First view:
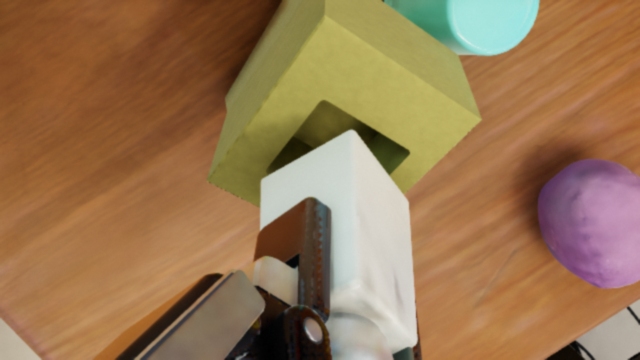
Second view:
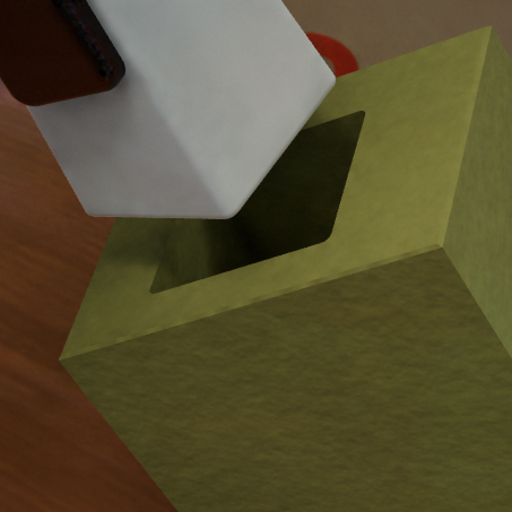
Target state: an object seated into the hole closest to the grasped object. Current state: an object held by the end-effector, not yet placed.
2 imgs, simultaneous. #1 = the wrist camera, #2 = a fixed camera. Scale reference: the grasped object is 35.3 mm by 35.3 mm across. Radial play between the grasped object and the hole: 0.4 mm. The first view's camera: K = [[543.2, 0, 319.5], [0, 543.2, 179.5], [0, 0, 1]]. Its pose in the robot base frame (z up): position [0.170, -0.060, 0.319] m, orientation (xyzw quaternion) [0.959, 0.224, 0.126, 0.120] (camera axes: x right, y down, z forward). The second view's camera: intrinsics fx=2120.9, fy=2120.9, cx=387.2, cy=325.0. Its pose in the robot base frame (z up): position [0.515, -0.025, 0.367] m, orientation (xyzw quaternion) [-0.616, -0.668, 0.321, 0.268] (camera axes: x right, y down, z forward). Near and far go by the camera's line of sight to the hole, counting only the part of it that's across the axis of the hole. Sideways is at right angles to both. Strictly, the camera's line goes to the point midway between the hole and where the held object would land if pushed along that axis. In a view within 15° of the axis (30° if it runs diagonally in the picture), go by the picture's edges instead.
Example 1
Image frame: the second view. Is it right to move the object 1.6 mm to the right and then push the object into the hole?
No. Turn the object 22° anticlockwise, as seen from its rear end. Then make that move, and push it straight in.
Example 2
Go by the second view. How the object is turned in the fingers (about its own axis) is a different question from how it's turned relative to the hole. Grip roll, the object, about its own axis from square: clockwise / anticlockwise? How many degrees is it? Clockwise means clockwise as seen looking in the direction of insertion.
9° clockwise
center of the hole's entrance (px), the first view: (336, 162)
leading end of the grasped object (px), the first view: (335, 190)
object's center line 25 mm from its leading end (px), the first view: (337, 244)
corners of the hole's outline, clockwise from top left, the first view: (322, 98), (412, 152), (348, 216), (264, 172)
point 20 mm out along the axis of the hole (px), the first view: (336, 201)
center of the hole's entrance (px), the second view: (258, 200)
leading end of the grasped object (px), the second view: (213, 150)
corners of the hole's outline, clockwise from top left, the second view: (195, 165), (367, 108), (329, 240), (147, 295)
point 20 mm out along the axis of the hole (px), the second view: (200, 113)
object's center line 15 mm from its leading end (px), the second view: (170, 82)
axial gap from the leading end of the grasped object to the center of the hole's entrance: 12.9 mm
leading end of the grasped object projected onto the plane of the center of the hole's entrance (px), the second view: (250, 205)
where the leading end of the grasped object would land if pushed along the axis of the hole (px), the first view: (335, 166)
